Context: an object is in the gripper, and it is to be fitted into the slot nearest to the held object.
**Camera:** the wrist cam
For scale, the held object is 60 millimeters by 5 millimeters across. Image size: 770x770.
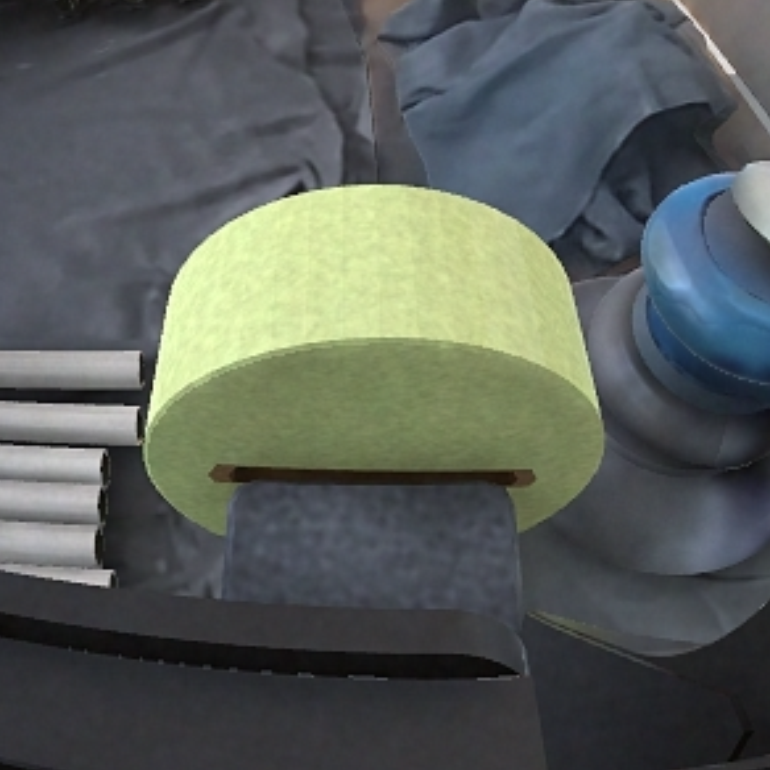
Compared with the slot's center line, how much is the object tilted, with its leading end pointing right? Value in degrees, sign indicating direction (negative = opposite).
1

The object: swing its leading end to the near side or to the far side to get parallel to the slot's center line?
far side

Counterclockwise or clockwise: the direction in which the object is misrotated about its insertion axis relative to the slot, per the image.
counterclockwise

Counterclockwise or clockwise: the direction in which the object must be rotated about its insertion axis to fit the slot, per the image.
clockwise

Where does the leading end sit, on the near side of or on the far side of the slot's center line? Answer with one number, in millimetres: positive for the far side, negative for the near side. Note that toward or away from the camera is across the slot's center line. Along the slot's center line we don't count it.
0.0

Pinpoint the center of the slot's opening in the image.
[375, 479]

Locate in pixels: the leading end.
[372, 481]

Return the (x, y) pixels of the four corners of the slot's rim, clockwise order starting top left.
[227, 465], [522, 470], [515, 486], [229, 481]

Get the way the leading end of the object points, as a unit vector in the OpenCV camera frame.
[0.00, -0.74, 0.67]

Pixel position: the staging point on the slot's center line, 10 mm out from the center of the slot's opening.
[376, 521]

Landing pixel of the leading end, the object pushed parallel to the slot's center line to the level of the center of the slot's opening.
[372, 479]
